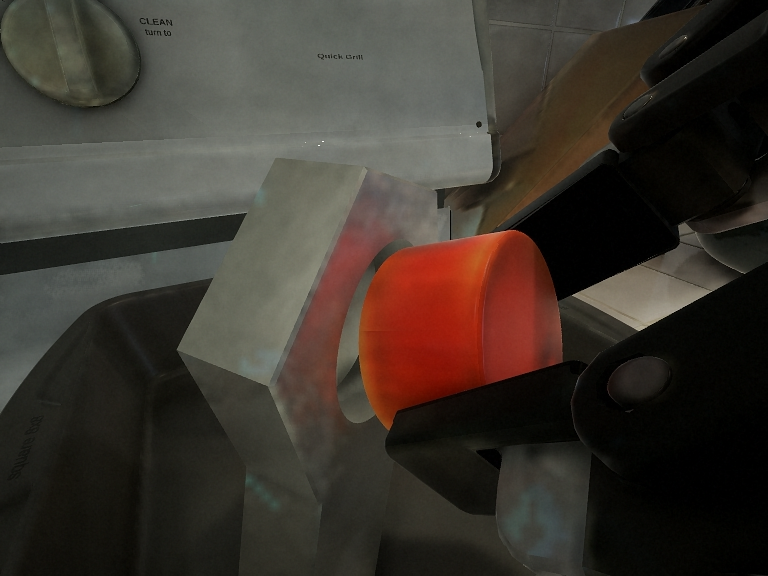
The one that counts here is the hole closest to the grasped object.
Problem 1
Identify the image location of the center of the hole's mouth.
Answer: (387, 331)
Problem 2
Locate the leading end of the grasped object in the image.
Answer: (421, 341)
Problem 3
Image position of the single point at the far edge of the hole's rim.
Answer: (414, 338)
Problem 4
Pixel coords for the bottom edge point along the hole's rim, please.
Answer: (361, 422)
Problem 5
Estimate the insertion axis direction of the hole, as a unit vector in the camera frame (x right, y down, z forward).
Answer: [-0.89, -0.21, 0.41]
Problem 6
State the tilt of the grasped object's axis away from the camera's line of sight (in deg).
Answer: 56
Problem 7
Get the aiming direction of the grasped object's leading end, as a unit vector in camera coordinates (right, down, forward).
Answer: [-0.77, 0.07, 0.63]
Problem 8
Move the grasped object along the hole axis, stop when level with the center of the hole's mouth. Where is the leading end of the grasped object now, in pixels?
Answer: (386, 331)
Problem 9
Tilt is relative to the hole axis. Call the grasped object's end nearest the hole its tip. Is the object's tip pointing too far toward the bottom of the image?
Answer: Yes
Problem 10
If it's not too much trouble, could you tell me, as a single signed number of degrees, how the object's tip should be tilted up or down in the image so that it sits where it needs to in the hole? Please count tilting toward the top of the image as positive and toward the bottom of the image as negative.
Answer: +12°
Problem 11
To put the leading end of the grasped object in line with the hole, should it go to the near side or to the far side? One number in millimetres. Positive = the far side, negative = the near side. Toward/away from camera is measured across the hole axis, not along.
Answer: 0.6
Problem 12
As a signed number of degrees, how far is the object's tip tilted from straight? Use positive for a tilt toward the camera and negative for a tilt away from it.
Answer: -18°
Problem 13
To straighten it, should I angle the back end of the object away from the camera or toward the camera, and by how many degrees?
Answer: Away from the camera, 18 degrees
